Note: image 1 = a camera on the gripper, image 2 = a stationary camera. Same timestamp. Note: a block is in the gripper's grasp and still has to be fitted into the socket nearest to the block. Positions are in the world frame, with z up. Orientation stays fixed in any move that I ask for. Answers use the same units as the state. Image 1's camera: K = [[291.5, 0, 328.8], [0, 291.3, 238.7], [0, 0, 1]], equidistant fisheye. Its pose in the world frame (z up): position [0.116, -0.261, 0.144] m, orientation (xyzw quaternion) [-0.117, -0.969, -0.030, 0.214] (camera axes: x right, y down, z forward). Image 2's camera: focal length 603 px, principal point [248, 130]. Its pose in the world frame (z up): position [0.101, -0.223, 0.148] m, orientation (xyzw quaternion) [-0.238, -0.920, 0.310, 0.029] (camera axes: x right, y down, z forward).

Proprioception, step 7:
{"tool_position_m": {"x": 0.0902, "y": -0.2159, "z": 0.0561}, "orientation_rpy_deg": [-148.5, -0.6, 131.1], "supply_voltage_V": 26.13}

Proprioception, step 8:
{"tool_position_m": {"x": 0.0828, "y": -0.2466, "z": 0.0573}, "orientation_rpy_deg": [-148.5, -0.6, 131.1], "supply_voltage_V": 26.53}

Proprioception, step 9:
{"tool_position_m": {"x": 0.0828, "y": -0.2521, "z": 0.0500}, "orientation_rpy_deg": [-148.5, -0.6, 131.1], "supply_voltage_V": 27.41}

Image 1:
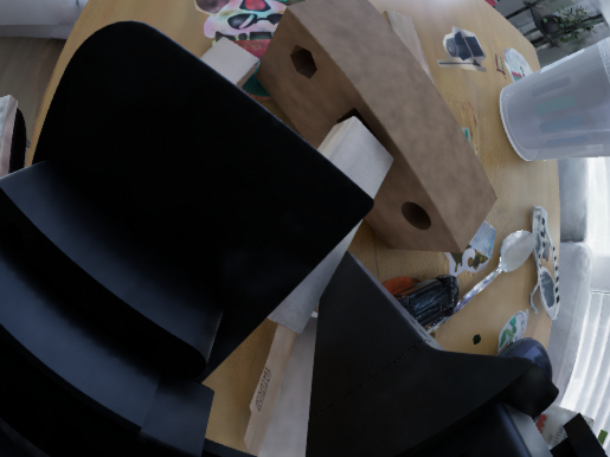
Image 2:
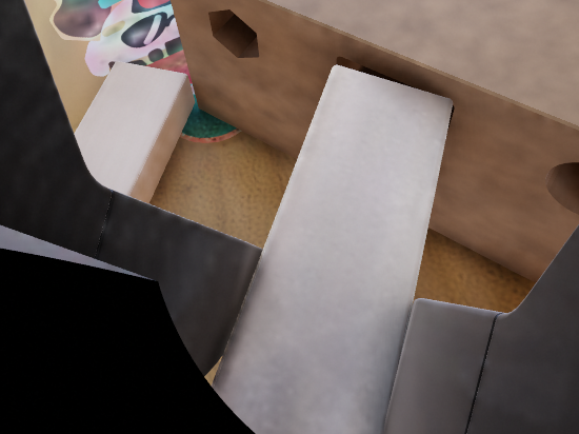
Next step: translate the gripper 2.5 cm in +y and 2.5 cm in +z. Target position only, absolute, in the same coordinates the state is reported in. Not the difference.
{"x": 0.0828, "y": -0.2271, "z": 0.0750}
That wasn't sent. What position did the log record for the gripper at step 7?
{"x": 0.0902, "y": -0.2159, "z": 0.0561}
